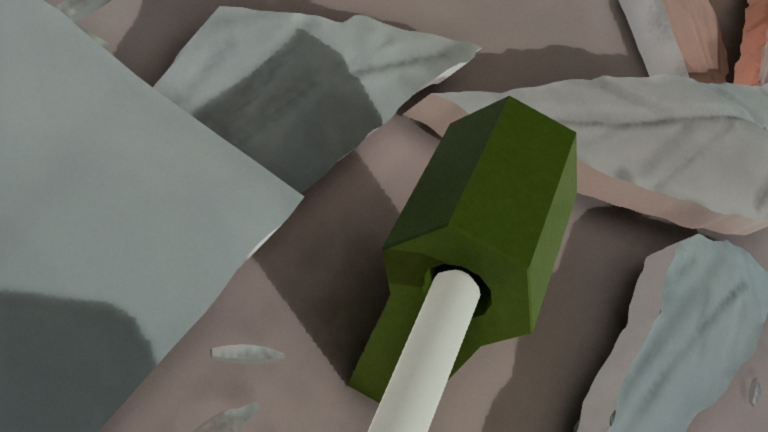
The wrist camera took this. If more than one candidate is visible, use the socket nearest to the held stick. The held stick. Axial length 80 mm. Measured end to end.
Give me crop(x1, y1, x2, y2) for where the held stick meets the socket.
crop(310, 142, 600, 432)
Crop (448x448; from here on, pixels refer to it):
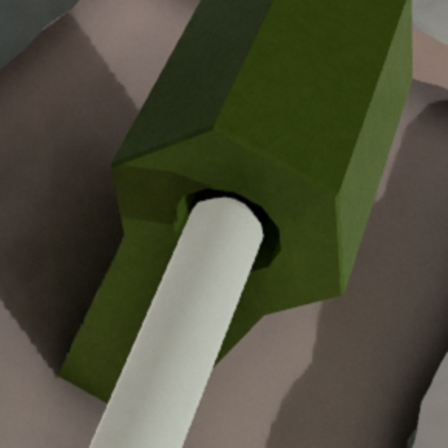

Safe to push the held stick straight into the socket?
Not yet. Tilt the held stick's tail end 9° closer to the camera, pivoting on its leading end. Move the held stick 4 mm farther from the camera. Then guide it straight in.

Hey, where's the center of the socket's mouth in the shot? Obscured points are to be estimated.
[226, 231]

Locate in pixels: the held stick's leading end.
[232, 211]

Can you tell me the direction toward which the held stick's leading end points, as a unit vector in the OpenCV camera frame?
[0.37, -0.72, 0.59]

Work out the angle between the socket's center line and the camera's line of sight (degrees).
47

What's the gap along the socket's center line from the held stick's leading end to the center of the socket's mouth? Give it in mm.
1 mm

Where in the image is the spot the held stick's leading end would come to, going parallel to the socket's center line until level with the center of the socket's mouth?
[234, 207]

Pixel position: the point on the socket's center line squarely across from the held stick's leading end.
[224, 236]
